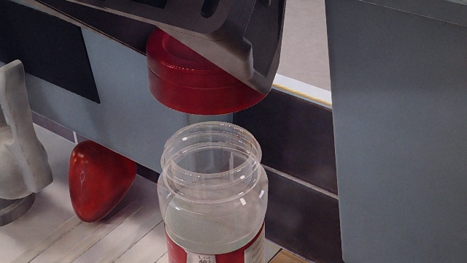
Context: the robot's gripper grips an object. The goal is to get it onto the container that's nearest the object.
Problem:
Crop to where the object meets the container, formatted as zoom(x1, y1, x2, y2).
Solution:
zoom(90, 20, 330, 260)
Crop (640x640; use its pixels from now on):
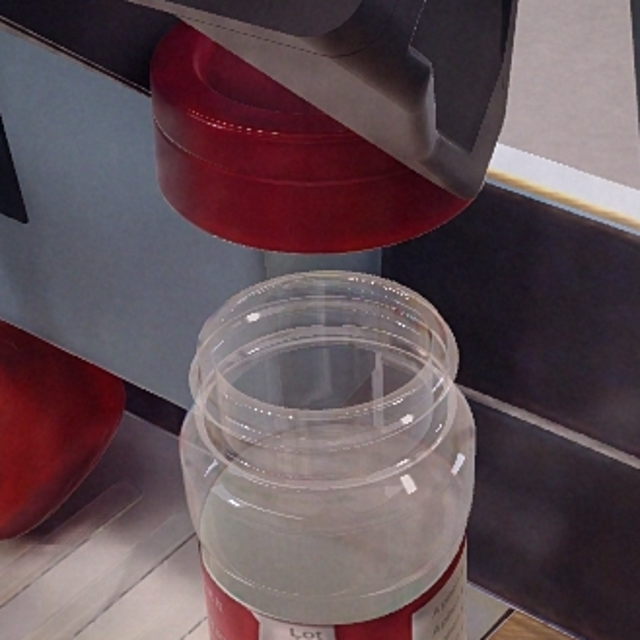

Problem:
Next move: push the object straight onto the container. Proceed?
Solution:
Yes. It's lined up and straight, so push it straight on.

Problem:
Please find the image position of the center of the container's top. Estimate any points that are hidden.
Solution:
[321, 339]

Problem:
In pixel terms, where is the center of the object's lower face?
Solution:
[322, 164]

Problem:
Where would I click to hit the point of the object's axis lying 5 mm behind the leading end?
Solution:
[321, 132]

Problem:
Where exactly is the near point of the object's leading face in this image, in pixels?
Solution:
[327, 256]

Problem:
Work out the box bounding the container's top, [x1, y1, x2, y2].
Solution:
[195, 268, 448, 419]

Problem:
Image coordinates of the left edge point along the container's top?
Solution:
[194, 345]

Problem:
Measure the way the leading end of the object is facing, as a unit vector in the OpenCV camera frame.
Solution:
[0.01, 0.82, 0.57]

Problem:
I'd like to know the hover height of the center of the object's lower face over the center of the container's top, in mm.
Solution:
30 mm
